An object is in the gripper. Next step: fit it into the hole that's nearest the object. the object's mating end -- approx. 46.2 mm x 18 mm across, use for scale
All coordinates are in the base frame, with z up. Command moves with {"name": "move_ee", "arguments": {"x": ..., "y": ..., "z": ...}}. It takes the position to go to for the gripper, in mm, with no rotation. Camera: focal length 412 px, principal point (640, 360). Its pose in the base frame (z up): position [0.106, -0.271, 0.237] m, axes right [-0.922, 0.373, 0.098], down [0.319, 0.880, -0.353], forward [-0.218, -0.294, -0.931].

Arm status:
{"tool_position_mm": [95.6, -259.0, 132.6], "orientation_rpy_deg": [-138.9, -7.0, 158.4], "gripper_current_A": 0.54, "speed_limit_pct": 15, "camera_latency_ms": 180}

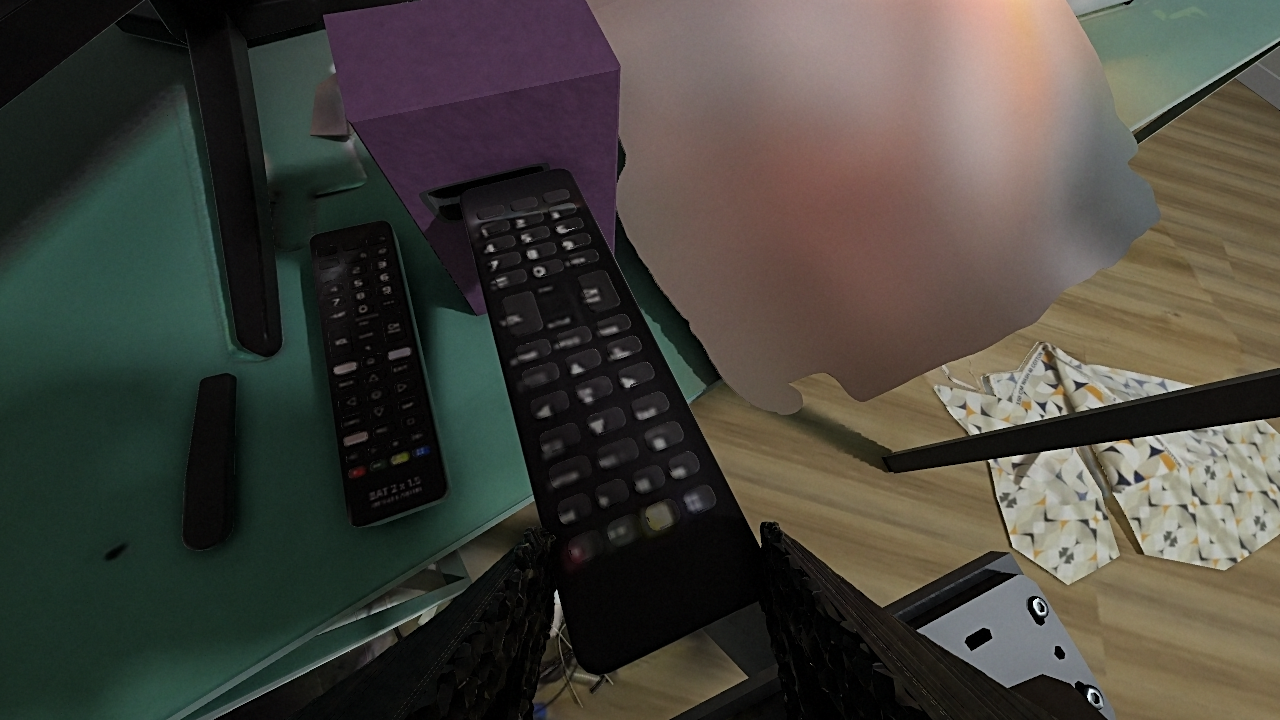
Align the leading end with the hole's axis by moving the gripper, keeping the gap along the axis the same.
{"name": "move_ee", "arguments": {"x": 106.3, "y": -259.0, "z": 131.5}}
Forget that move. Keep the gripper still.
{"name": "move_ee", "arguments": {"x": 95.6, "y": -259.0, "z": 132.6}}
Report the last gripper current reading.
0.54 A
